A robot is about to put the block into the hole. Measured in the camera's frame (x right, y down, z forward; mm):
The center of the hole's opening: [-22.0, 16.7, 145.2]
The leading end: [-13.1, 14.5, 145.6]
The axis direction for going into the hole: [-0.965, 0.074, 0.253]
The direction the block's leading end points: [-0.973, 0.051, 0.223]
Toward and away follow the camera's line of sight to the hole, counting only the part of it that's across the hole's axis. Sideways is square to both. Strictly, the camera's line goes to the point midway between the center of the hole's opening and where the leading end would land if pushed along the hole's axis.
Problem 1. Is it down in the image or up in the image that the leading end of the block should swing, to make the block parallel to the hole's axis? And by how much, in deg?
Down, 1°
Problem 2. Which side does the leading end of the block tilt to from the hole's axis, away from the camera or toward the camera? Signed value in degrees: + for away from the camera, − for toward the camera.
-2
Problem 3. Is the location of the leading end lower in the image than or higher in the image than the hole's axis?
Higher
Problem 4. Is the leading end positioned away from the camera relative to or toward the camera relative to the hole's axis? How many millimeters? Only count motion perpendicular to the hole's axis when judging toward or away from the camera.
Away, 2 mm
